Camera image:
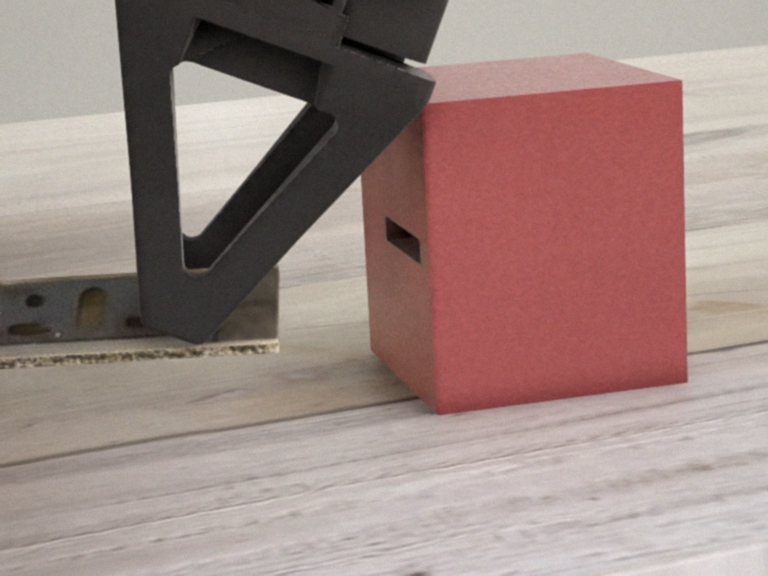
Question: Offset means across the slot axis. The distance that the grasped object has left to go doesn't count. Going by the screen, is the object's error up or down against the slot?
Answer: The error is down on the screen.

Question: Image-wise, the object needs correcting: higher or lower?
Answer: Higher

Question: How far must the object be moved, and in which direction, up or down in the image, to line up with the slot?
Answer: 12.2 mm up

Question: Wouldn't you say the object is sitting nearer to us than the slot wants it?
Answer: Yes

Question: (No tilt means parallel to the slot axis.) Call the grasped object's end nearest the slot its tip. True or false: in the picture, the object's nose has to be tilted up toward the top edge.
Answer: True

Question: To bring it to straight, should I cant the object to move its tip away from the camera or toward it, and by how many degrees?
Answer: Tip away from the camera, 14°
